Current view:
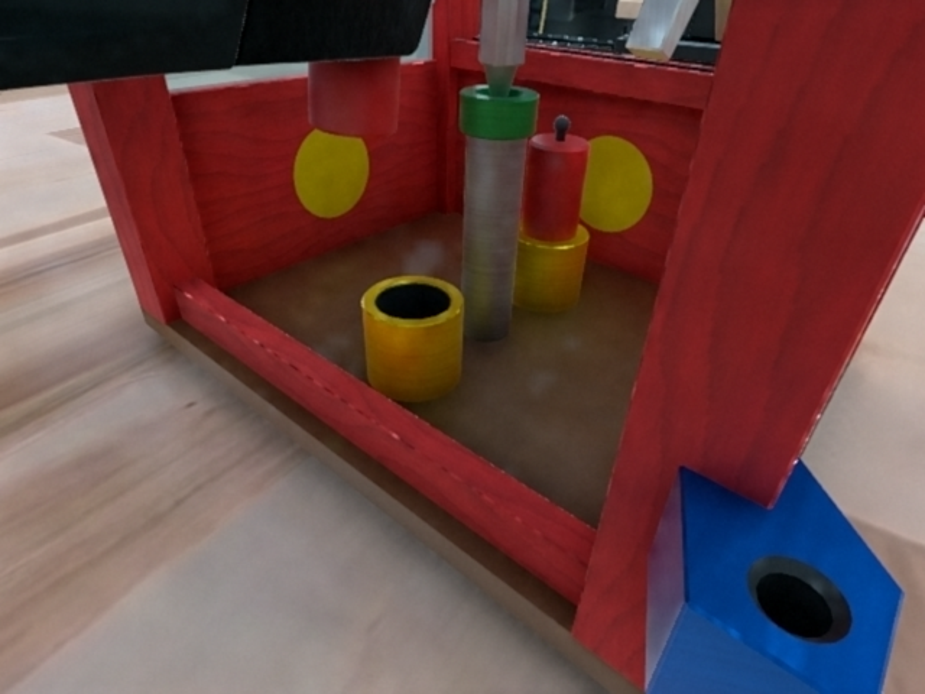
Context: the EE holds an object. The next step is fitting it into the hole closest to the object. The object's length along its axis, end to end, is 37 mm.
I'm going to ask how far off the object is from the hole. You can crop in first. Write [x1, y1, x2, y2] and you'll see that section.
[160, 0, 560, 400]
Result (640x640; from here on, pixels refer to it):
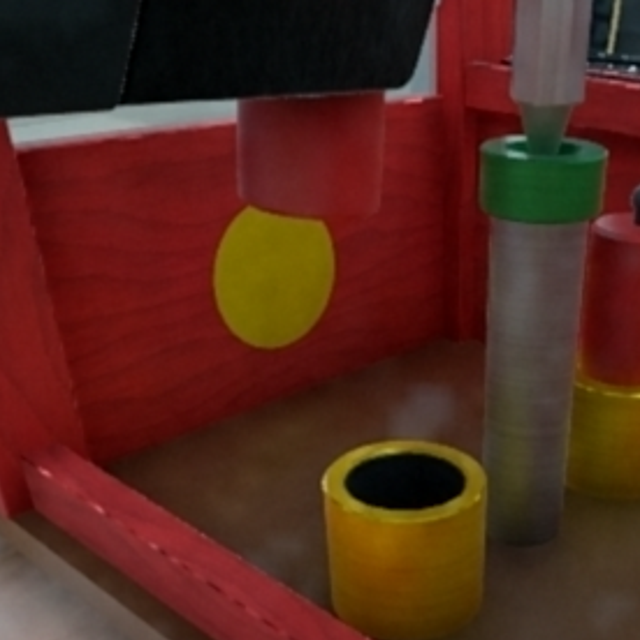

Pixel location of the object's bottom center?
(310, 206)

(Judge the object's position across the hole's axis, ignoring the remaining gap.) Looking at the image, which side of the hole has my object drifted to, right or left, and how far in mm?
Left, 9.1 mm

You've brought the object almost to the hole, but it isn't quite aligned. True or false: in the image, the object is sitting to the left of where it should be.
True

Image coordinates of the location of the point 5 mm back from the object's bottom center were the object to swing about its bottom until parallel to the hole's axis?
(306, 154)

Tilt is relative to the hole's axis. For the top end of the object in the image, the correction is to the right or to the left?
left

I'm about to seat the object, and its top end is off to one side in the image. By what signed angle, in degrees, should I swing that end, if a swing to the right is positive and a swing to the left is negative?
-5°

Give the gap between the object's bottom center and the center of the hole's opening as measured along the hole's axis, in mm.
32.3 mm

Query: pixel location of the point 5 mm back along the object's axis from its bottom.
(310, 153)

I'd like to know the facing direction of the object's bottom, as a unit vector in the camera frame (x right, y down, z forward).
[-0.11, 0.85, 0.51]

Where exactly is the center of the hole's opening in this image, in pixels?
(405, 477)

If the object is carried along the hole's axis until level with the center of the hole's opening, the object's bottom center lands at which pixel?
(330, 483)

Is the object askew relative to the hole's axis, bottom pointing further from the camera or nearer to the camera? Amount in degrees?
nearer, 3°

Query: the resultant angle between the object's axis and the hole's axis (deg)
6°
